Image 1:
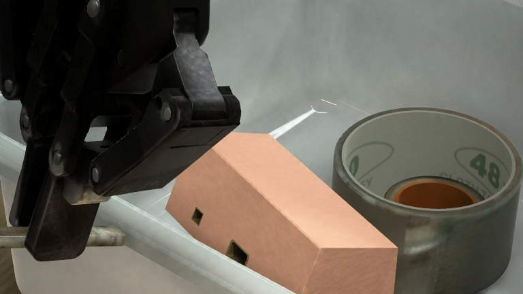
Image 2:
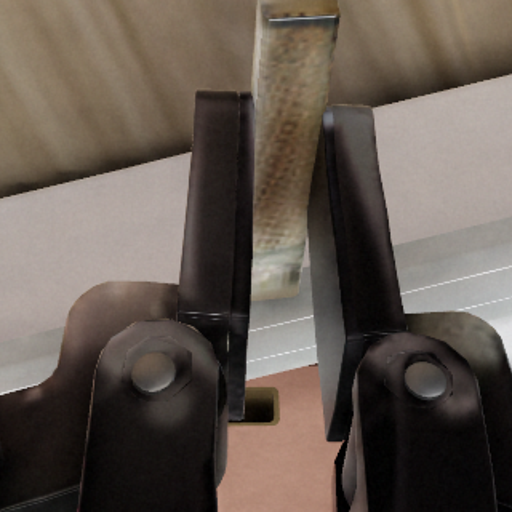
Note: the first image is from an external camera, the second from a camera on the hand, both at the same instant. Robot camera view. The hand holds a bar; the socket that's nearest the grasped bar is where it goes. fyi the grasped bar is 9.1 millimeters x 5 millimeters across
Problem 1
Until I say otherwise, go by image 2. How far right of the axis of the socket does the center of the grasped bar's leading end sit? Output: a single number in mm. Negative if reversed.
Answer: +1.5

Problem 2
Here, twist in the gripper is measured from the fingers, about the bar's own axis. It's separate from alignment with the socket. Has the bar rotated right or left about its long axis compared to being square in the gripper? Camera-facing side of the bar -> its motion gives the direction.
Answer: right

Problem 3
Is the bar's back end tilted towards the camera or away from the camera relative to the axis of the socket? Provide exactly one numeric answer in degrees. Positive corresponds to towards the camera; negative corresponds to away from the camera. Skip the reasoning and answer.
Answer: -1

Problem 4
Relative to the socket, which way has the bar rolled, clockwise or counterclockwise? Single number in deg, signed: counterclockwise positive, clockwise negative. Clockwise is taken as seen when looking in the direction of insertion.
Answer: +7

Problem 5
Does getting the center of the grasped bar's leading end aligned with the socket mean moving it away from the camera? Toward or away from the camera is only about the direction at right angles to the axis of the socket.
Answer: yes

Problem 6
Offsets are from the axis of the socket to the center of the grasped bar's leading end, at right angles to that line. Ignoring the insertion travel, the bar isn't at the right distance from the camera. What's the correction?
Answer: Move it farther from the camera.
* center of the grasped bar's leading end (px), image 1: (119, 235)
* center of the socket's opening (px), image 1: (237, 255)
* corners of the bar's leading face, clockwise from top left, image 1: (114, 224), (127, 234), (124, 246), (111, 236)
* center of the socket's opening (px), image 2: (246, 406)
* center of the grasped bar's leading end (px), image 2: (267, 287)
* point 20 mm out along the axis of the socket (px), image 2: (251, 359)
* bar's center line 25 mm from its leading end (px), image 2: (278, 189)
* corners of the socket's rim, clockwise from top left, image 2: (218, 390), (273, 389), (274, 422), (218, 423)
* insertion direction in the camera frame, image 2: [-0.10, 0.64, 0.76]
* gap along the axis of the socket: 61.2 mm
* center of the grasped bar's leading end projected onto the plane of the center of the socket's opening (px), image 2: (249, 448)
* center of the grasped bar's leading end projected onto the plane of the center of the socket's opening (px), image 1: (244, 236)
